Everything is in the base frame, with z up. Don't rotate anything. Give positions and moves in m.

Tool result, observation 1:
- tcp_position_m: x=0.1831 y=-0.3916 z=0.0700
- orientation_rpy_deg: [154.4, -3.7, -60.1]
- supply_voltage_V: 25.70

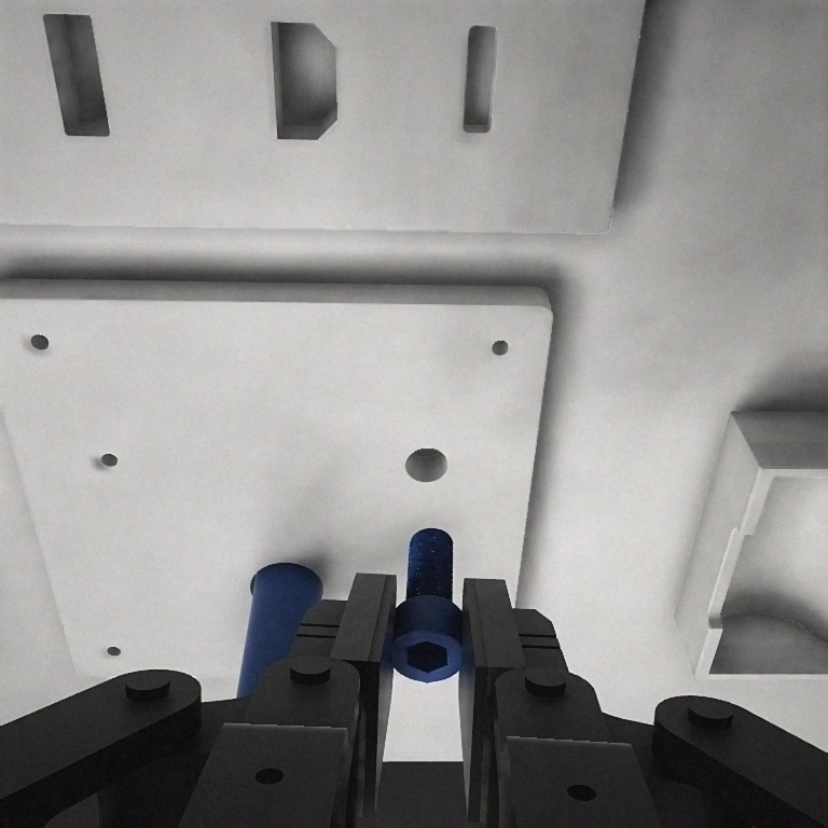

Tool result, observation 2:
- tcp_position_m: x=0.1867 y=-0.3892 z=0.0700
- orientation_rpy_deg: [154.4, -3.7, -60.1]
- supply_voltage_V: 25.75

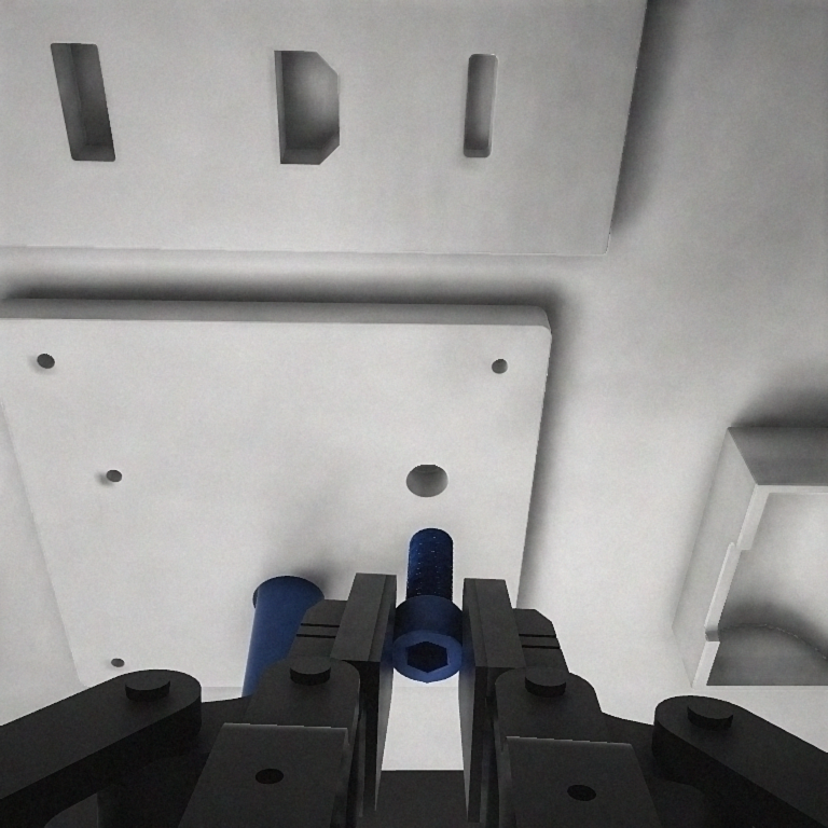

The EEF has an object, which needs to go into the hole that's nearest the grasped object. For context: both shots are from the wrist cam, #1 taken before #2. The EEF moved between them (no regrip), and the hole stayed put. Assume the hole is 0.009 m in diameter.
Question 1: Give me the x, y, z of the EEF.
x=0.1867 y=-0.3892 z=0.0700
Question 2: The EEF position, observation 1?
x=0.1831 y=-0.3916 z=0.0700
